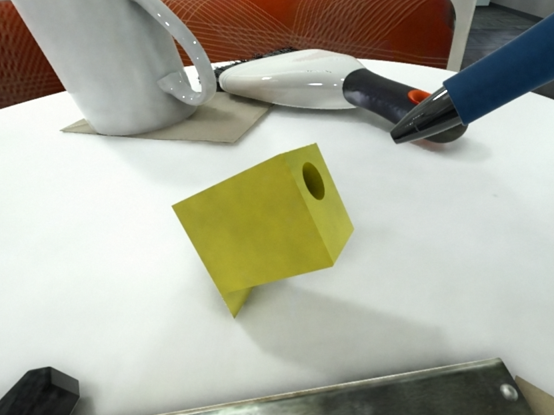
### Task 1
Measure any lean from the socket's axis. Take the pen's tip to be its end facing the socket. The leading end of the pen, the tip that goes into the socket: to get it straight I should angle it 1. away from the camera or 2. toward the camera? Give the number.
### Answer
2
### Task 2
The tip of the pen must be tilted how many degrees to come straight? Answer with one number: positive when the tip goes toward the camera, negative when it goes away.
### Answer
+3°
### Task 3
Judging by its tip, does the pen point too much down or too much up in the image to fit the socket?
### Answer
down
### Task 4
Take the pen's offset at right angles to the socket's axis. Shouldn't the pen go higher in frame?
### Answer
No
